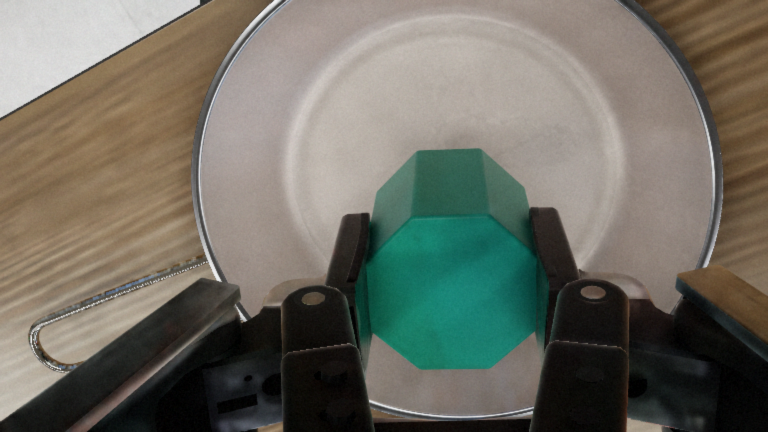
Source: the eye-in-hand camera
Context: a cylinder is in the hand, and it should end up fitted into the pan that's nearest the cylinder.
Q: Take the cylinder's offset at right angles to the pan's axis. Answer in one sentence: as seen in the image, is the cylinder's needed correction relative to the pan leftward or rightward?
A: Its needed correction is leftward.

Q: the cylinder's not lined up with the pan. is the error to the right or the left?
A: to the right

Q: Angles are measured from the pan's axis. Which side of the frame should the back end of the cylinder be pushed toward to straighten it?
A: Left

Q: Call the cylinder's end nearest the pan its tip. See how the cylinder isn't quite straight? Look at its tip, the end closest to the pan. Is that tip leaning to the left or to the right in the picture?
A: Left

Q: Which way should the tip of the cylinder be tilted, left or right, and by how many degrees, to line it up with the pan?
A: Right, 3 degrees
